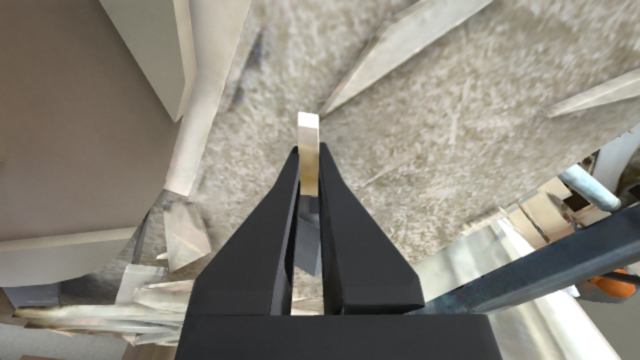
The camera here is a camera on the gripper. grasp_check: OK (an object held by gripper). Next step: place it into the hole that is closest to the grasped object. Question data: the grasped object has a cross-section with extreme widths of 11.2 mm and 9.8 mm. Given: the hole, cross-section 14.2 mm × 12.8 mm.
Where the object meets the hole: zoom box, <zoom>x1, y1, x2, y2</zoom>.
<zoom>210, 120, 350, 260</zoom>
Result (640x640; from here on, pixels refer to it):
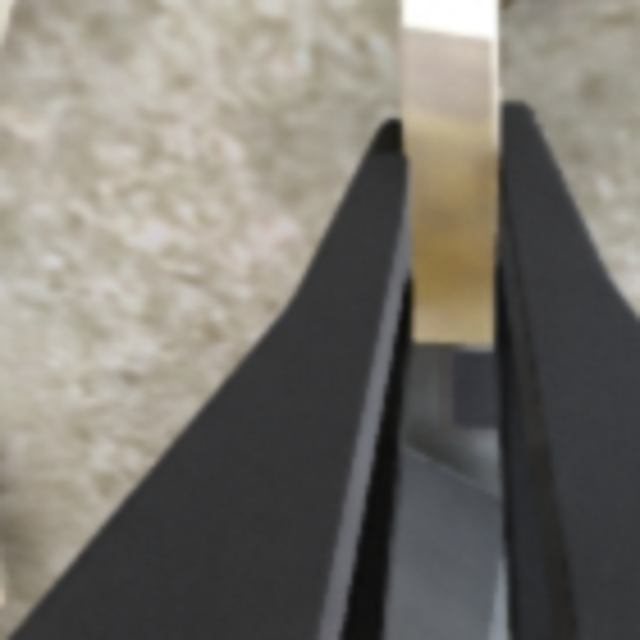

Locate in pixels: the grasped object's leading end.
[456, 315]

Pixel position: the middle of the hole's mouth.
[507, 390]

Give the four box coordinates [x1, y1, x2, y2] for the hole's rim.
[449, 350, 566, 432]

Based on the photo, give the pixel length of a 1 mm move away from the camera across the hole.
6.0

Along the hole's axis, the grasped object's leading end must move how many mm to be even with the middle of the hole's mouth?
8.3 mm

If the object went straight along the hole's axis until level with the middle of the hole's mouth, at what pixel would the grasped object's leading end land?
[452, 362]

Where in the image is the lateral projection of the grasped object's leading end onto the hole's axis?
[513, 343]

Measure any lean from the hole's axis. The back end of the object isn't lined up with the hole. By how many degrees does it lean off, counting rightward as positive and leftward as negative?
-3°

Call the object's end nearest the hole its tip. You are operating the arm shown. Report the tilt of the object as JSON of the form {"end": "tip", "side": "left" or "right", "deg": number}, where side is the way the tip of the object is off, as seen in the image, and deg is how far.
{"end": "tip", "side": "right", "deg": 3}

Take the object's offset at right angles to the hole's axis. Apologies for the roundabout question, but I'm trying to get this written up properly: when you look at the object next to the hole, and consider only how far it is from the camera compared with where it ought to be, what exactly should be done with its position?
Move it closer to the camera

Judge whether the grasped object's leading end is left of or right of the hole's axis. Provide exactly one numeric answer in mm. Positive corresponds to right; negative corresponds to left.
-7.3

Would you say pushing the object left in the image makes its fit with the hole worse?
Yes

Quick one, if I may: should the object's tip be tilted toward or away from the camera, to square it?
Toward

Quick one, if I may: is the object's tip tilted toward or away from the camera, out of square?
Away
